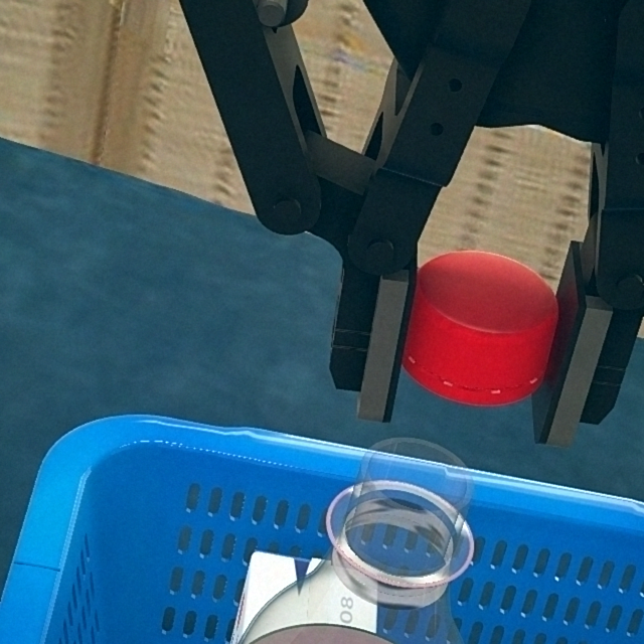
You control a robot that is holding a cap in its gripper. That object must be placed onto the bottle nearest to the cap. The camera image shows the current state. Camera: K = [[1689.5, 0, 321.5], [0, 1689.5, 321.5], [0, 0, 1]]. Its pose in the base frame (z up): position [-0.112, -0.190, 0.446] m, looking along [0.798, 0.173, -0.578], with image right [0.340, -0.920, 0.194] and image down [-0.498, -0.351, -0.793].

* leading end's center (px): x=470, y=356
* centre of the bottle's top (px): x=417, y=475
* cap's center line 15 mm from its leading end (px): x=484, y=298
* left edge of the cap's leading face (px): x=397, y=337
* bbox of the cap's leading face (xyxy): [396, 310, 544, 406]
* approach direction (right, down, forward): [-0.19, 0.79, 0.58]
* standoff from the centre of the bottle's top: 0.0319 m
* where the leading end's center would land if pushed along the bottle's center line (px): x=434, y=473
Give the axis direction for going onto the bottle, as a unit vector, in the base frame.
[0.00, 0.00, -1.00]
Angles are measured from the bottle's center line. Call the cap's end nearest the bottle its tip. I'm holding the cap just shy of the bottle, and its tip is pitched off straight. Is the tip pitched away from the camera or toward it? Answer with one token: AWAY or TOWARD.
AWAY
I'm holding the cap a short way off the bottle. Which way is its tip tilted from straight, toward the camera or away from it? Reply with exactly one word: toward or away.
away
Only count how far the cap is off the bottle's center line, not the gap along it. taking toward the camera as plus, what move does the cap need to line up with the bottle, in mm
+2.5 mm
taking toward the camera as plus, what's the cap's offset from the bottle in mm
-2.5 mm
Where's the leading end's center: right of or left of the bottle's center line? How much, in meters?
right, 0.0031 m
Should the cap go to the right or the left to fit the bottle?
It should go to the left.
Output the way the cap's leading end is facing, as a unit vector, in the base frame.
[0.04, -0.04, -1.00]
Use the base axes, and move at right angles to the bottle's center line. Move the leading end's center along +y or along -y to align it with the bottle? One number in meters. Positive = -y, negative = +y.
-0.0028
